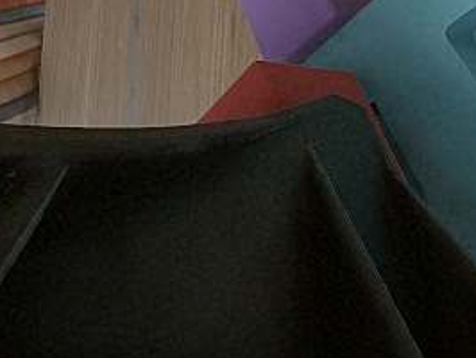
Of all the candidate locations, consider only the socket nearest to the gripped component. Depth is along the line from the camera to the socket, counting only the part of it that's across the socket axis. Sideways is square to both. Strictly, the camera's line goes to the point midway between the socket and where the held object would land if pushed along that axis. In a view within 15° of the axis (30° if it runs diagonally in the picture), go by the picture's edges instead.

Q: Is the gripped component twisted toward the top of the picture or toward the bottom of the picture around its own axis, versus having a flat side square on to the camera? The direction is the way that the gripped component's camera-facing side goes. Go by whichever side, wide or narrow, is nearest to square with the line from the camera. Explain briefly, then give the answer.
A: Across its leading end, its midline runs from (316, 102) to (364, 220)
Square to the camera, that would run from (330, 94) to (347, 224)
So it's rolled about 21° toward the top of the picture
=> Up
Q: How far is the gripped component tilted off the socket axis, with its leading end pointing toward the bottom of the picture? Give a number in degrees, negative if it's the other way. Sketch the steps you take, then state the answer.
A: Leading end at (338, 156)
10 mm back along its center line: (317, 158)
If it were straight, that would be at (319, 163)
The difference has a component of 4.9 px toward the top of the picture
At about 3.4 px/mm, that's 4.9 / 3.4 = 1.4 mm
Its rear end leans asin(1.4 / 10) = 8° that way, so its leading end points toward the bottom of the picture
=> 8
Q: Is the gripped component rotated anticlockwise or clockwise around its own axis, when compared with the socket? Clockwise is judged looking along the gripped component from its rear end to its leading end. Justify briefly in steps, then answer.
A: Across its leading end, its midline runs from (316, 102) to (364, 220)
Matched to the socket, that would run from (318, 101) to (363, 221)
So it's rolled about 2° anticlockwise
=> Anticlockwise
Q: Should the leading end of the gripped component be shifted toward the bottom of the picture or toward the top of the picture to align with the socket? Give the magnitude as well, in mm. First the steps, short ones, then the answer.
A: Leading end at (338, 156), socket at (353, 172)
Gap along the axis ≈ 6.4 mm
Pushed straight in, it lands at (349, 151)
Its miss has a component of 20.7 px toward the top of the picture
Scale that way ≈ 3.12 px/mm
Offset = 20.7 / 3.12 = 6.6 mm
=> Down, 6.6 mm
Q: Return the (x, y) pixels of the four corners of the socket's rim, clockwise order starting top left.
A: (292, 142), (366, 86), (437, 213), (341, 256)
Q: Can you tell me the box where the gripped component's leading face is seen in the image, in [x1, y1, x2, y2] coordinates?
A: [283, 69, 415, 244]
